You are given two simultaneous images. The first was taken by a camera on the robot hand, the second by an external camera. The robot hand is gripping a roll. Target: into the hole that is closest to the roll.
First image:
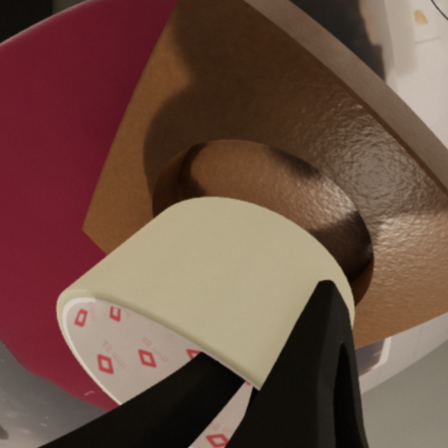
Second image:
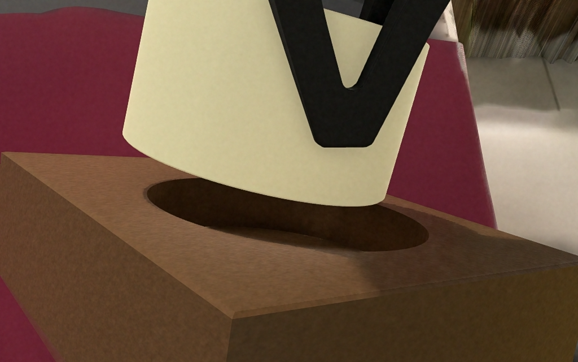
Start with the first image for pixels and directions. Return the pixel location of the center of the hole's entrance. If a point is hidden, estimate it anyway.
(251, 252)

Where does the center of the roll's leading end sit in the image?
(238, 299)

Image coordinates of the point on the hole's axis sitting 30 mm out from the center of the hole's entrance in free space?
(212, 311)

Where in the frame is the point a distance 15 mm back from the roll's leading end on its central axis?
(220, 327)

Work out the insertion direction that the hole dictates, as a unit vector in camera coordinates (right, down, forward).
[0.44, -0.46, 0.77]

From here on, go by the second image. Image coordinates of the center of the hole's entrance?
(288, 207)

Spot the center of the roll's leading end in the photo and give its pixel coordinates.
(256, 160)

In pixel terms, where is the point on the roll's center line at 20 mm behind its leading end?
(271, 100)

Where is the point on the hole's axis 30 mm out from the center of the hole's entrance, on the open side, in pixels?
(303, 115)

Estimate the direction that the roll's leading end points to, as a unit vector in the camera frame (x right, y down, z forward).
[-0.25, 0.95, 0.21]

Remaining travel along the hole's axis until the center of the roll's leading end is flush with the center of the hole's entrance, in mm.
13.1 mm

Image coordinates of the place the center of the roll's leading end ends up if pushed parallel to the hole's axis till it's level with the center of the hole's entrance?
(250, 200)

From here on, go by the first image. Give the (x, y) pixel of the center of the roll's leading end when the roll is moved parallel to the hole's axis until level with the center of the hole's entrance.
(252, 275)

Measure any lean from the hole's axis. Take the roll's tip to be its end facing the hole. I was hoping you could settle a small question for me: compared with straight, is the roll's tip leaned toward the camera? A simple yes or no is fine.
No

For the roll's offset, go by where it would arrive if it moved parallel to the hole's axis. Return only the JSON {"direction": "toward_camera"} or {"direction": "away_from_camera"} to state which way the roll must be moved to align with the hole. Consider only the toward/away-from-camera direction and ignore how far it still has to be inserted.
{"direction": "toward_camera"}

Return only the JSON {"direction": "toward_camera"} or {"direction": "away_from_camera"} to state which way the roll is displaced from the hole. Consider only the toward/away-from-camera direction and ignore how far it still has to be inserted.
{"direction": "away_from_camera"}
